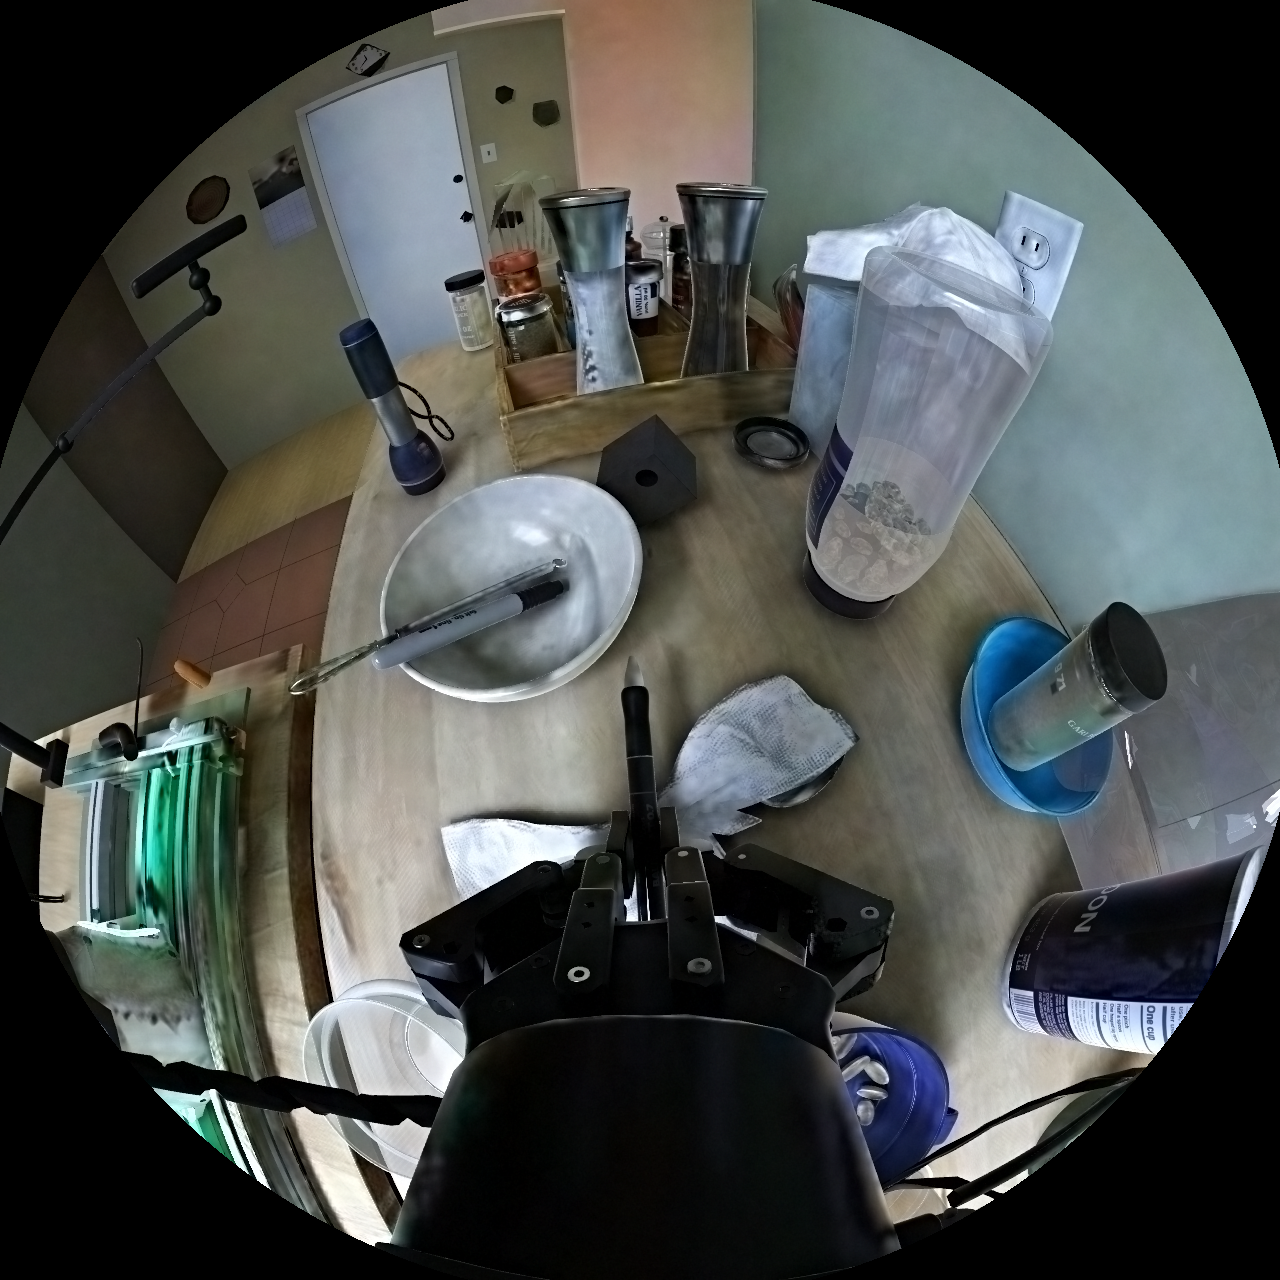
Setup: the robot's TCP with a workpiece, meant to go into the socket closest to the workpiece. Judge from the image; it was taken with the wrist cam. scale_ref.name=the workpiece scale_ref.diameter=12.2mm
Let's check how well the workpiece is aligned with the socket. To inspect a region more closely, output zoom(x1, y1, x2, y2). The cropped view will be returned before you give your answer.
zoom(410, 350, 850, 790)
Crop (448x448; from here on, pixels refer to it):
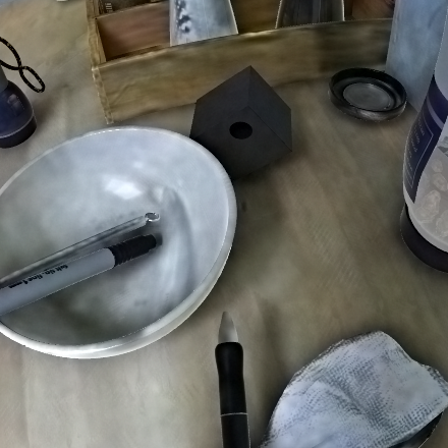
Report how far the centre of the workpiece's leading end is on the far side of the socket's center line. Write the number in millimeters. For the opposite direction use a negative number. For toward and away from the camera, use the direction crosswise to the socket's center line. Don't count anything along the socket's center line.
2.5
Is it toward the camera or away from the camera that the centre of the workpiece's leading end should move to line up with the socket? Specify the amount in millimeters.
toward, 2.5 mm
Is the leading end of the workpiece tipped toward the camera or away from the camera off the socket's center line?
toward
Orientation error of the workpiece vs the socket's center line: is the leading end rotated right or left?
left
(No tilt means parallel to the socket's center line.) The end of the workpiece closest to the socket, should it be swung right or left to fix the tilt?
It should be swung right.
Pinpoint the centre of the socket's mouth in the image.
(241, 130)
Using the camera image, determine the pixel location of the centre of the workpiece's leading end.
(226, 312)
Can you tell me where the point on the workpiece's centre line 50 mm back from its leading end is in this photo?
(234, 426)
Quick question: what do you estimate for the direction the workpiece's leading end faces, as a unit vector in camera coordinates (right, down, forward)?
[-0.08, -0.93, 0.37]
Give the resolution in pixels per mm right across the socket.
1.7
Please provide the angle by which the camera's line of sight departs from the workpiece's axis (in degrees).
70°
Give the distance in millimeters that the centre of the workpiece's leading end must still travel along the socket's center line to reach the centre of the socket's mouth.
117.9 mm
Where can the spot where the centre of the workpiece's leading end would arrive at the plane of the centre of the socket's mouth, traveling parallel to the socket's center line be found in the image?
(240, 133)
